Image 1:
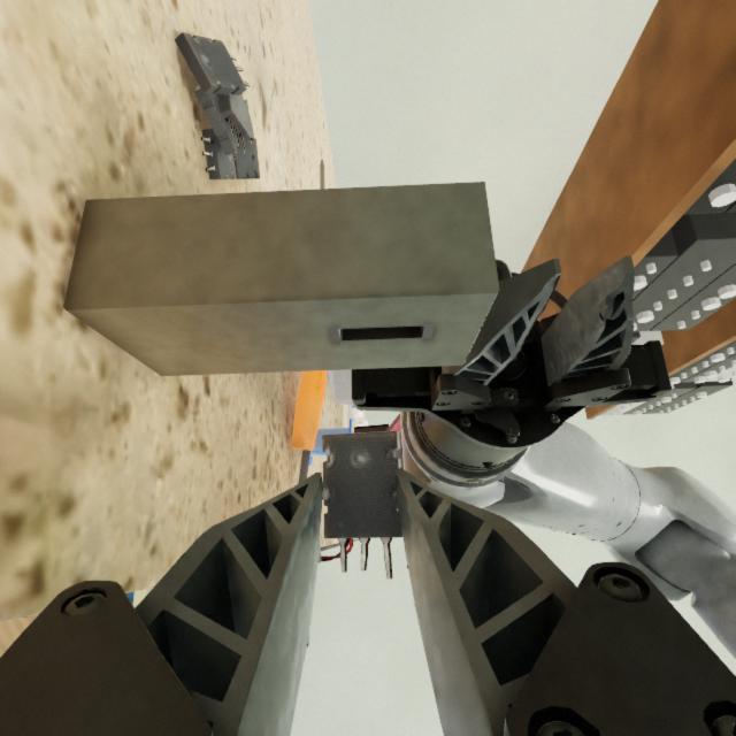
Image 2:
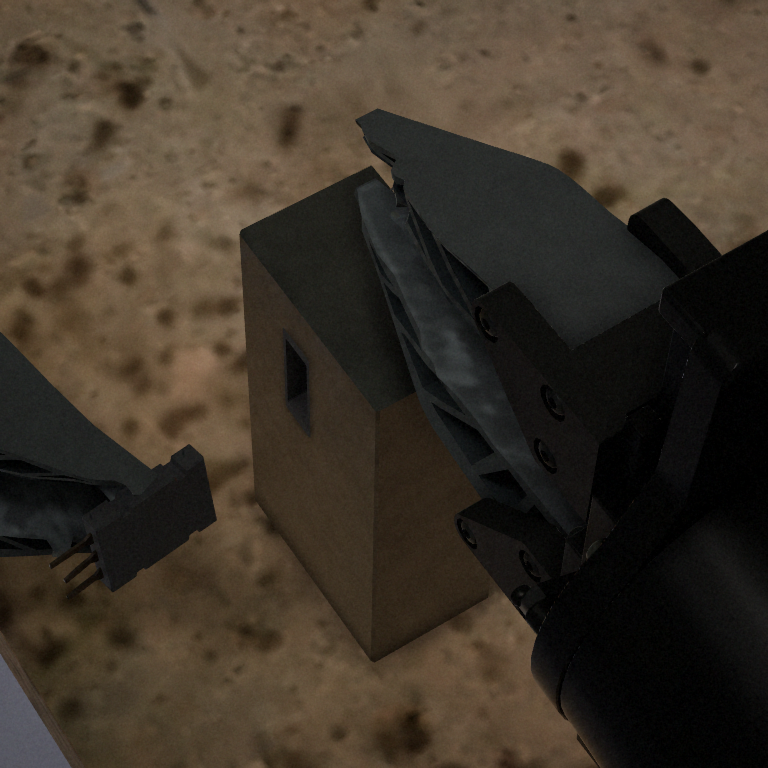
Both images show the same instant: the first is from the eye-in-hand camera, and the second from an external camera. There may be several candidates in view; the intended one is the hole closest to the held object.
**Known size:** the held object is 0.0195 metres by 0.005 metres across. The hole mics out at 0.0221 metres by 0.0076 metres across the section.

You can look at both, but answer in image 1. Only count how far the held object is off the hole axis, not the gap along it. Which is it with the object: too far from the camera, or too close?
Too far from the camera, 6 mm.
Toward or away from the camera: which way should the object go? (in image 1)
Toward the camera
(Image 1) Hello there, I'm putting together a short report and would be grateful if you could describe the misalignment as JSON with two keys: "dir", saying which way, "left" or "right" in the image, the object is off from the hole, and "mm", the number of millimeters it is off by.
{"dir": "left", "mm": 6}
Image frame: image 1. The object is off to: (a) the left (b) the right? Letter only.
a
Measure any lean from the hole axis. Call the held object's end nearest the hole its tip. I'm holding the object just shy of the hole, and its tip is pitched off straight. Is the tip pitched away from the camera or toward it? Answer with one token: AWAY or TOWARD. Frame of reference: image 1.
TOWARD
